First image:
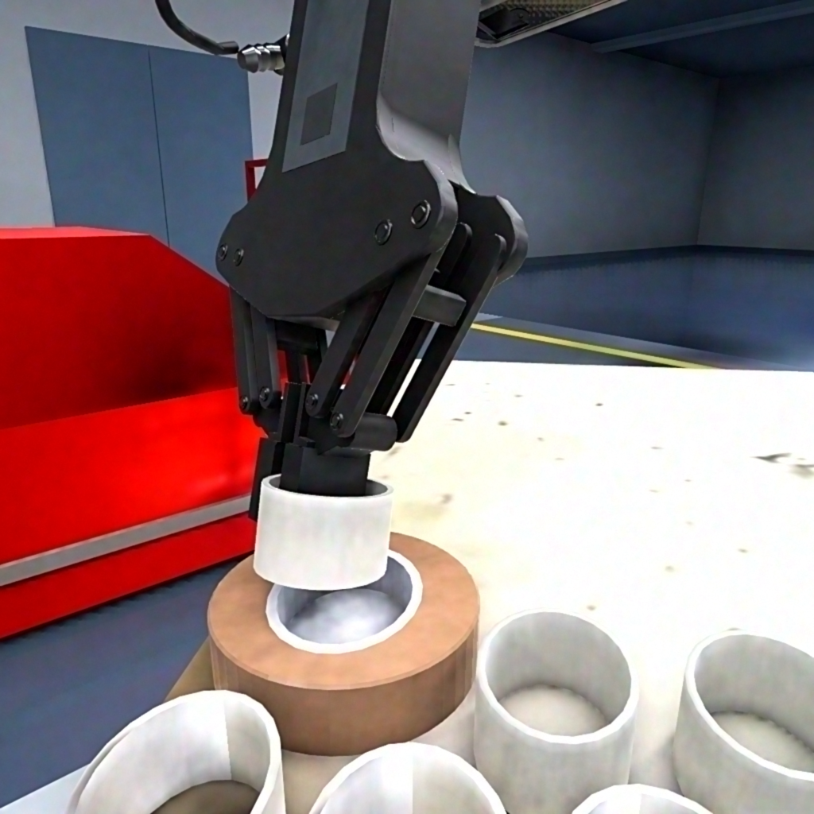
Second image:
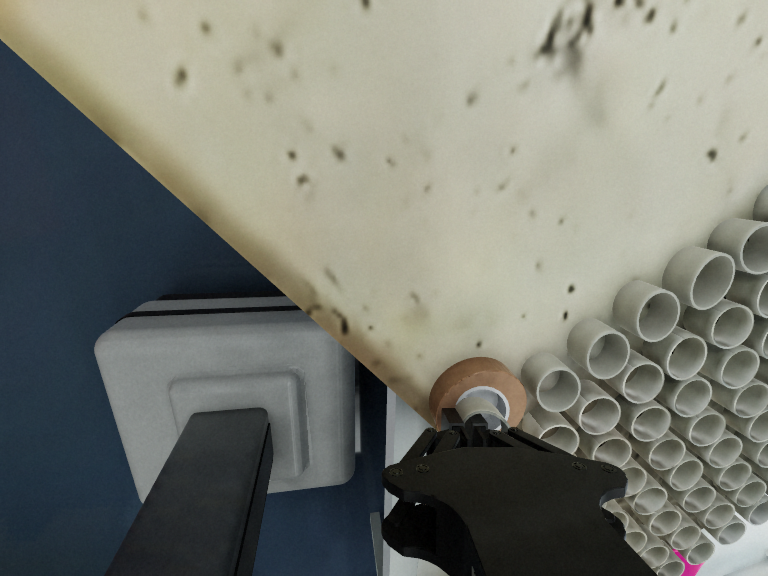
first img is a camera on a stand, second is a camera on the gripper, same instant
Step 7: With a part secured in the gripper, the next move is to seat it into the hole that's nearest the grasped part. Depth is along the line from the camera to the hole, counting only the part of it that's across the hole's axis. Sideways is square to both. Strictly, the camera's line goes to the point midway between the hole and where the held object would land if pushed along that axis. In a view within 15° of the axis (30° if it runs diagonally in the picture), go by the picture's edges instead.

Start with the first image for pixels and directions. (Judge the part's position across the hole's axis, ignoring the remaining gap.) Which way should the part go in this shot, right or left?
It should go right.

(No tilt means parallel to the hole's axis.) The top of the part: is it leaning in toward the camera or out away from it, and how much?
Out away from the camera, 15 degrees

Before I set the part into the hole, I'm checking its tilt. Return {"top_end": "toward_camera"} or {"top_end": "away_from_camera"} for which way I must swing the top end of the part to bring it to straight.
{"top_end": "toward_camera"}

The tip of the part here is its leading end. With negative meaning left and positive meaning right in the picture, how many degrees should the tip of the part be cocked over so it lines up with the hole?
8°

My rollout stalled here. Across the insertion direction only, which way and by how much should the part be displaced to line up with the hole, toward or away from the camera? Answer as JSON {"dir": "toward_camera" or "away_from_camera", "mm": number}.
{"dir": "toward_camera", "mm": 2.5}

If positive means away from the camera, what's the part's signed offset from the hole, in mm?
+2.5 mm
